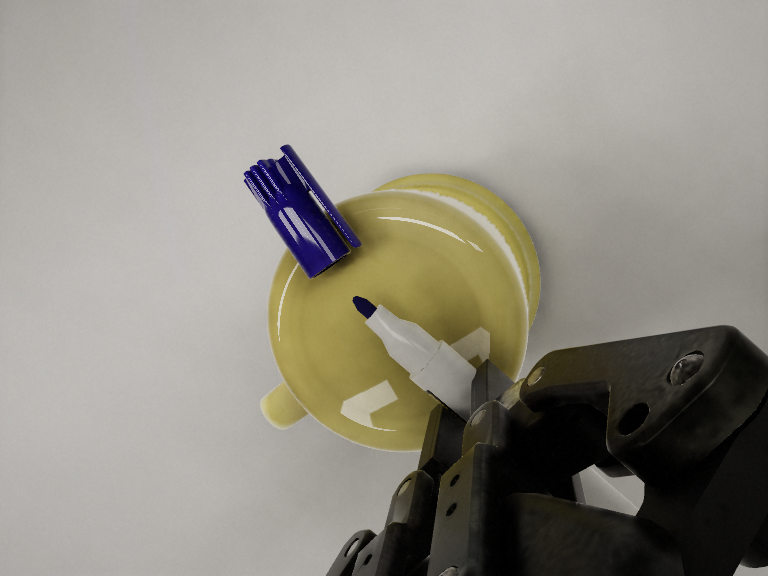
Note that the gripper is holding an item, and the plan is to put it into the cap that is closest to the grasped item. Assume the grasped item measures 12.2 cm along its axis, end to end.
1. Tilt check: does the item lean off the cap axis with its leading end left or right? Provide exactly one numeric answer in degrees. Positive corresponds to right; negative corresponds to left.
-15
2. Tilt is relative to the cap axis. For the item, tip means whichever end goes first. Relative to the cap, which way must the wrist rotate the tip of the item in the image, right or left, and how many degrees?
Right, 15 degrees
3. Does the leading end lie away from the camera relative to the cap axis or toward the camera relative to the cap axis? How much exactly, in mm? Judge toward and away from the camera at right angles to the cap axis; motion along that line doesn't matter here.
Unclear from this view: somewhere between 24.0 mm toward and 5.0 mm away. I'd look again from closer, or from another side.
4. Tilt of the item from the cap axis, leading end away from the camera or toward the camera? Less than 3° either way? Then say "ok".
ok
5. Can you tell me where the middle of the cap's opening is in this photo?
[330, 265]
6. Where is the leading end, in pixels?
[353, 297]
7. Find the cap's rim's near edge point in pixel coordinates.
[330, 264]
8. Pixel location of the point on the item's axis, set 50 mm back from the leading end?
[479, 405]
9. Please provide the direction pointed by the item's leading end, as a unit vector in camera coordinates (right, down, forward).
[-0.76, -0.65, -0.06]
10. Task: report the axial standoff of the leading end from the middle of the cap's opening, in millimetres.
11.8 mm
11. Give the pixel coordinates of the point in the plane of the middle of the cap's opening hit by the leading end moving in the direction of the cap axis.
[330, 264]
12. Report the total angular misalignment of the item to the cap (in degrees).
15°
